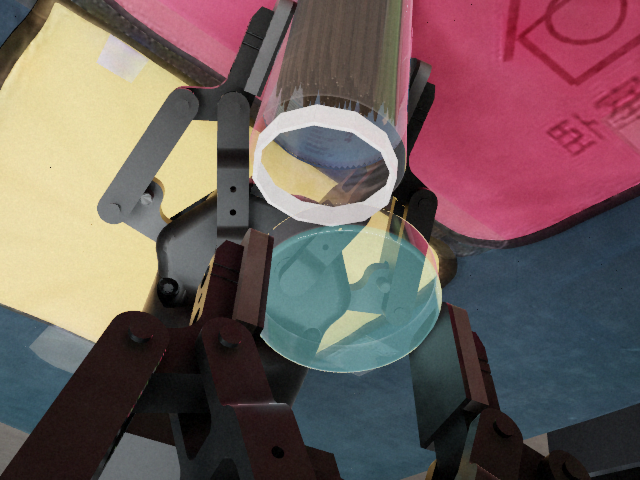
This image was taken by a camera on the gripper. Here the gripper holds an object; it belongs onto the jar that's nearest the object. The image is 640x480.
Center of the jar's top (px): (323, 178)
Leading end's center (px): (343, 279)
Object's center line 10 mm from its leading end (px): (344, 302)
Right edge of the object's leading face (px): (434, 287)
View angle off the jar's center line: 45°
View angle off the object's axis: 39°
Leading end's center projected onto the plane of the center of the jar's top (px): (355, 183)
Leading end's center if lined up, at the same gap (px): (307, 274)
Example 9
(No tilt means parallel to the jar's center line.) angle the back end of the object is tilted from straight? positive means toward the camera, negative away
+14°
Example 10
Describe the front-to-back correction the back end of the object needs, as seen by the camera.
Leaning away from the camera
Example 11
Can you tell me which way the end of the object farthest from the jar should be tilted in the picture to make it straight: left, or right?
Left
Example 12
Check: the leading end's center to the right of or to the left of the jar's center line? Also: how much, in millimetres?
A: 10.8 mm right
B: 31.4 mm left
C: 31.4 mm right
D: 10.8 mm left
A
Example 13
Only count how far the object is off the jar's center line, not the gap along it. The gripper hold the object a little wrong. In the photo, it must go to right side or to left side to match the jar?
Left side
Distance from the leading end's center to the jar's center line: 10.8 mm
